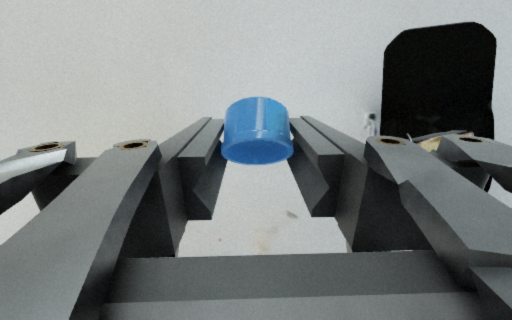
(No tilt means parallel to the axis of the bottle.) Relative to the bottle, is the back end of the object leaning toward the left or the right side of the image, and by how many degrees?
Toward the right side, 3 degrees
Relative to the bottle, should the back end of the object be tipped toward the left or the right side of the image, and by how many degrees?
Toward the left side, 3 degrees
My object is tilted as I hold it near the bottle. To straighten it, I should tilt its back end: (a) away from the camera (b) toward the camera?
b
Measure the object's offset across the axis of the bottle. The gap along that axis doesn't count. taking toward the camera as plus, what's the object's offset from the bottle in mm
-6.1 mm
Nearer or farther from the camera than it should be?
farther
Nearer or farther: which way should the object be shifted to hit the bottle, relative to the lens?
Nearer
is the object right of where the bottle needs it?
yes
